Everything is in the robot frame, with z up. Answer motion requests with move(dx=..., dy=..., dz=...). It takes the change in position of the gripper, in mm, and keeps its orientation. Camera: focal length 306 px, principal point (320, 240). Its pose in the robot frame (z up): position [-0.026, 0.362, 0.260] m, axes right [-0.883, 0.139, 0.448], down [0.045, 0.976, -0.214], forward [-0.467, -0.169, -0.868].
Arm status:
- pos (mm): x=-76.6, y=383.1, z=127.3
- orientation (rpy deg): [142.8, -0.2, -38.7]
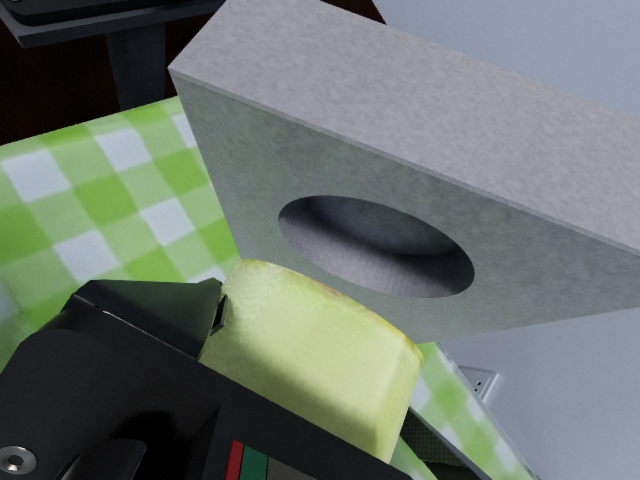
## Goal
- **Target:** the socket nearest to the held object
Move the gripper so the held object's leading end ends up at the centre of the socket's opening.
move(dx=-21.7, dy=-22.1, dz=6.9)

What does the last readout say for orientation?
[142.8, -0.2, -38.7]
